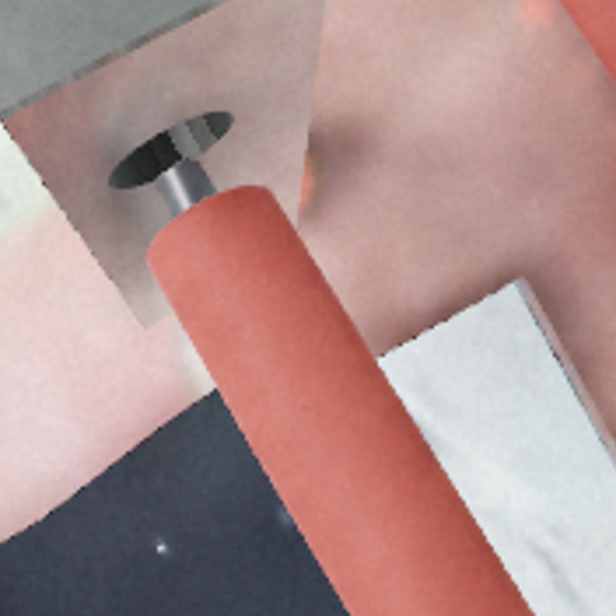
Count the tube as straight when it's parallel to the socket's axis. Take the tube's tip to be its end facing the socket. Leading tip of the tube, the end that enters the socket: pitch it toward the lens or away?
Toward the lens

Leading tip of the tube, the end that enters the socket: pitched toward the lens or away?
Away

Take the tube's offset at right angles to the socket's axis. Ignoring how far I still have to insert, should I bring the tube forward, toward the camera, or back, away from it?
I should bring it back.

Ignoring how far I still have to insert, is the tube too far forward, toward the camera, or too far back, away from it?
It's too far forward.

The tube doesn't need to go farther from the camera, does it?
Yes, it does.

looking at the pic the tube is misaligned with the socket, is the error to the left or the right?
to the left

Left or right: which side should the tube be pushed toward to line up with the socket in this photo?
right

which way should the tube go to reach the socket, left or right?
right
